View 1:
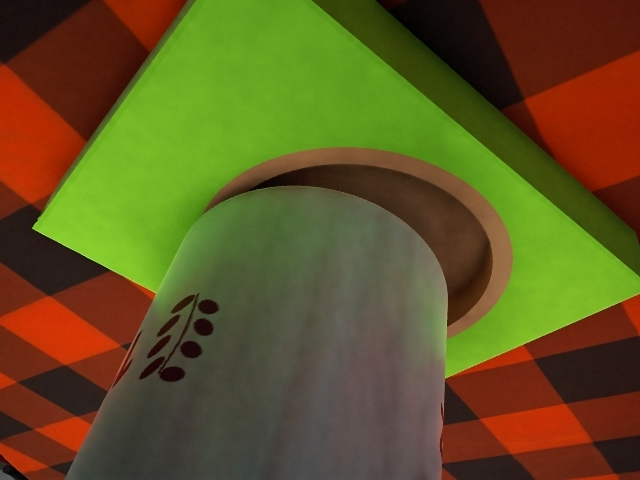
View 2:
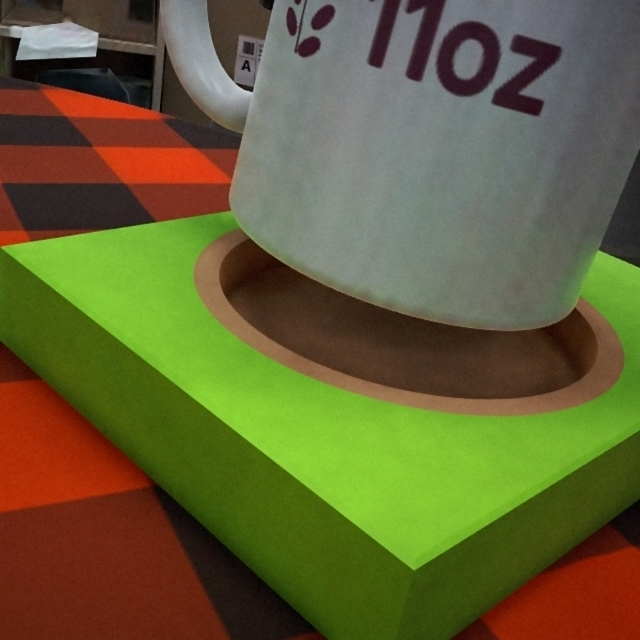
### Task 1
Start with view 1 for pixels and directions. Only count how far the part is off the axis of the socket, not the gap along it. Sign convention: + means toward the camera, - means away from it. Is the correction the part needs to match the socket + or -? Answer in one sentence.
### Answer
The correction is +.
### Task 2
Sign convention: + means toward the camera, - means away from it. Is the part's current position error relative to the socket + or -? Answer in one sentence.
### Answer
The error is -.
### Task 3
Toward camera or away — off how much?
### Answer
4.3 mm away from the camera.
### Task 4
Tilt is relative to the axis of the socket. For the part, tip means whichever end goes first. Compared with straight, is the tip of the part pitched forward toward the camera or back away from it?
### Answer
The tip is pitched back away from the camera.
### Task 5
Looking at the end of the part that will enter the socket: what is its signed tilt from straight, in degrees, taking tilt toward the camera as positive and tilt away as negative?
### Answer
-5°
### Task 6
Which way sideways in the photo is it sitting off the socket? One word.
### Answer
left
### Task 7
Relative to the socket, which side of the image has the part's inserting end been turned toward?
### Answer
Right
